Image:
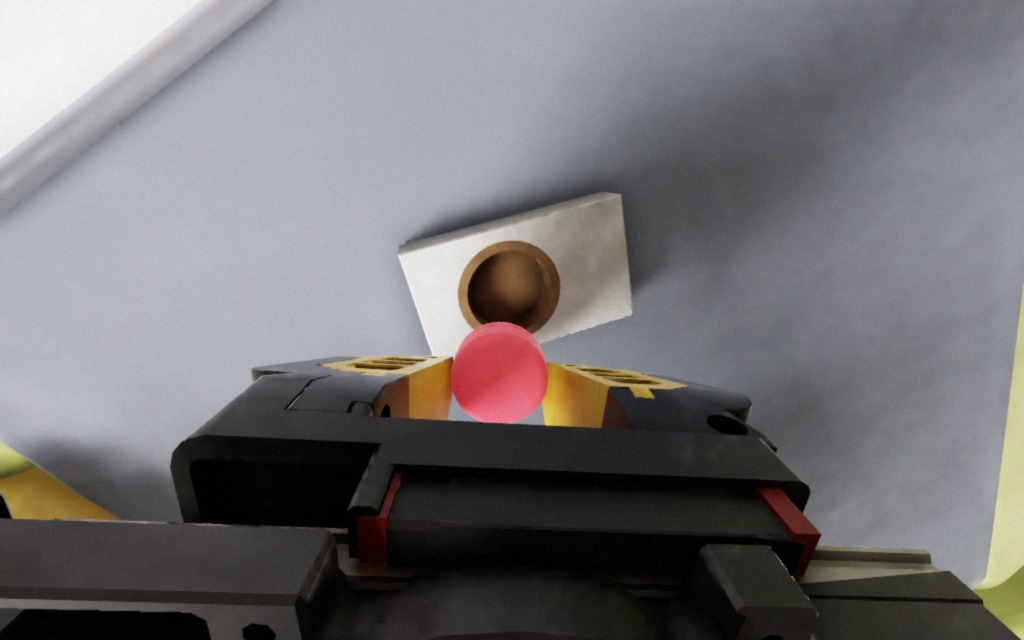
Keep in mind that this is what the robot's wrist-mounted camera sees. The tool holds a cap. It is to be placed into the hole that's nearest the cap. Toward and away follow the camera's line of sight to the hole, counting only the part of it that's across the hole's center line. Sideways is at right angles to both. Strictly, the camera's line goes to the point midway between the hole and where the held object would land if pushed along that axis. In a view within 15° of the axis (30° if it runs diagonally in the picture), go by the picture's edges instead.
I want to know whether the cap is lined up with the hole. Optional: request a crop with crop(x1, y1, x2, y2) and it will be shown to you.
crop(330, 240, 640, 550)
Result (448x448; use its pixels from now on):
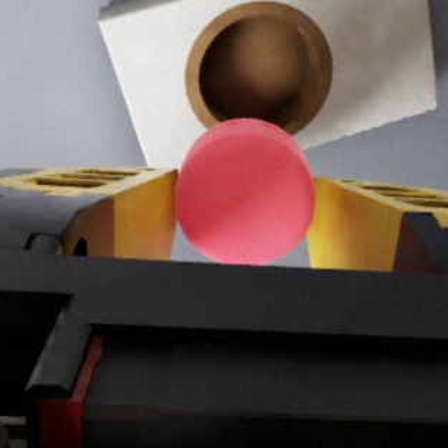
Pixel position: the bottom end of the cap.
[245, 179]
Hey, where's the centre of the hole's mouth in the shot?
[260, 76]
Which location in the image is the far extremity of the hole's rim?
[287, 125]
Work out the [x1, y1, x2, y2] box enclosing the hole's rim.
[198, 14, 320, 134]
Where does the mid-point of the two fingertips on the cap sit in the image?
[243, 199]
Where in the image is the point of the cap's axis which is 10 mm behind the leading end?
[245, 194]
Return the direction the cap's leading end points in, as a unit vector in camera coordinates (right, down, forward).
[-0.03, -0.24, 0.97]
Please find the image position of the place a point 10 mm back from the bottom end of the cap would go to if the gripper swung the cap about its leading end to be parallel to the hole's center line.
[254, 199]
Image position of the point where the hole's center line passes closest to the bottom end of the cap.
[276, 96]
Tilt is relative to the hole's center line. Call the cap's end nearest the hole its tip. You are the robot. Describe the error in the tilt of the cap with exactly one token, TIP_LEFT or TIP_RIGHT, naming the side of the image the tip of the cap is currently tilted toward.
TIP_RIGHT
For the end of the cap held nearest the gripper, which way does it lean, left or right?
left
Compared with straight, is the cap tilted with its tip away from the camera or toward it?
It's tilted with its tip away from the camera.
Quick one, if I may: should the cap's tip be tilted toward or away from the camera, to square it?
Toward
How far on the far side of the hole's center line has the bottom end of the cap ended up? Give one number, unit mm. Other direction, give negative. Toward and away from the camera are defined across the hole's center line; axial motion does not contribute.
15.0
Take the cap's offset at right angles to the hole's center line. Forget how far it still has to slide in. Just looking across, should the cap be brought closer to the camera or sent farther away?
closer
